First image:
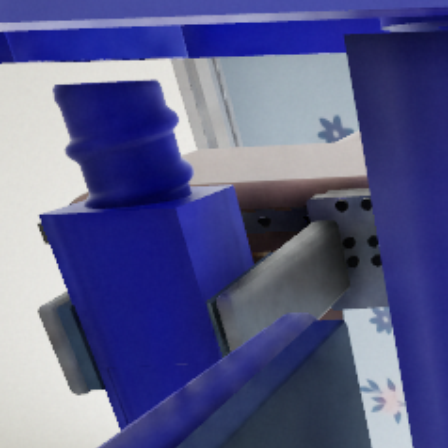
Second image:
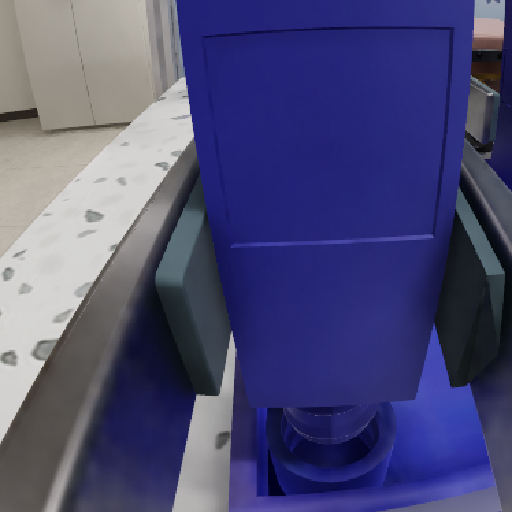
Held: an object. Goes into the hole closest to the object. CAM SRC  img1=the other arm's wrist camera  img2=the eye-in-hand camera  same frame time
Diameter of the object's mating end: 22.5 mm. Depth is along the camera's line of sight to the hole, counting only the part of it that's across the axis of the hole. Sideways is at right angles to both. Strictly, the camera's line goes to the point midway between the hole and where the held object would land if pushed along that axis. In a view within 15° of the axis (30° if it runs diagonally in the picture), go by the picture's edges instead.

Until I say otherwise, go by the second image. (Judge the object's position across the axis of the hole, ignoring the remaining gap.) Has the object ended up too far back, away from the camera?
Yes
